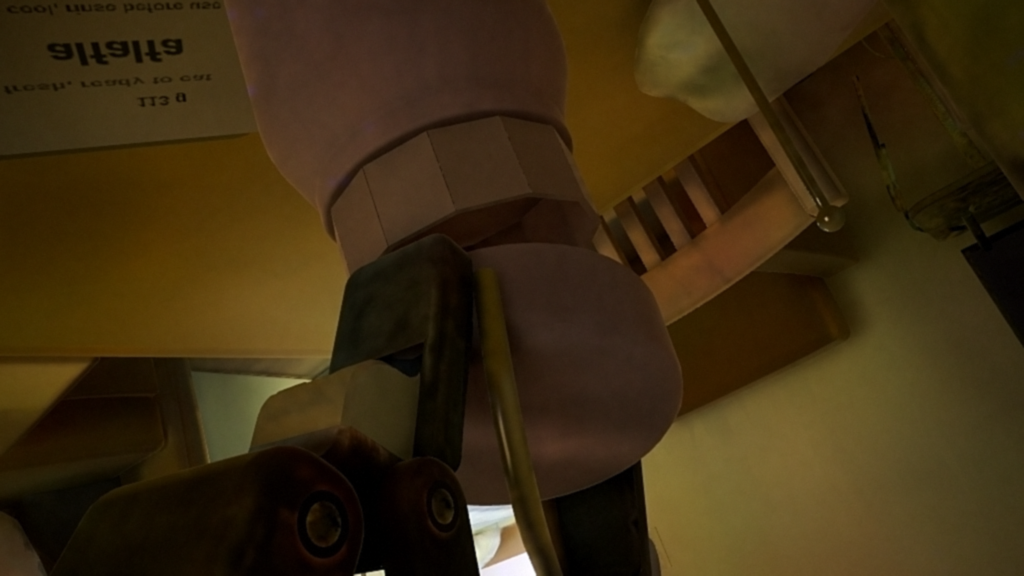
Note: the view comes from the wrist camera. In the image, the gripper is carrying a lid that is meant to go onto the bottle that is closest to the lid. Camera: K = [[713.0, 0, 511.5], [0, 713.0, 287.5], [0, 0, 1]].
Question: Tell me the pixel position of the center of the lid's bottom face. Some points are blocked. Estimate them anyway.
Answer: (510,349)
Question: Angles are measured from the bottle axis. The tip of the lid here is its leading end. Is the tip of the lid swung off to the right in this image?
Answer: Yes.
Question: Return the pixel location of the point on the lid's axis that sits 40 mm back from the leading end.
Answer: (544,549)
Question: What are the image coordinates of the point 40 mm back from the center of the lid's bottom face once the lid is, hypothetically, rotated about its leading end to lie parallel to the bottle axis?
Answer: (586,554)
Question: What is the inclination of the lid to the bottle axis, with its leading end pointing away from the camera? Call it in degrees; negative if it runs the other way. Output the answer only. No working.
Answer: 21.1
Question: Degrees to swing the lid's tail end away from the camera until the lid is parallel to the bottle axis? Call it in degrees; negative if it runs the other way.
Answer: 21.1
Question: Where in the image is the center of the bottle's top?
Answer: (480,266)
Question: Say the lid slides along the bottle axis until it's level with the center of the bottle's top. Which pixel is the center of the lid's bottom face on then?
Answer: (479,267)
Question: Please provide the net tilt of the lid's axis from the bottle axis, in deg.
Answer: 22.7°
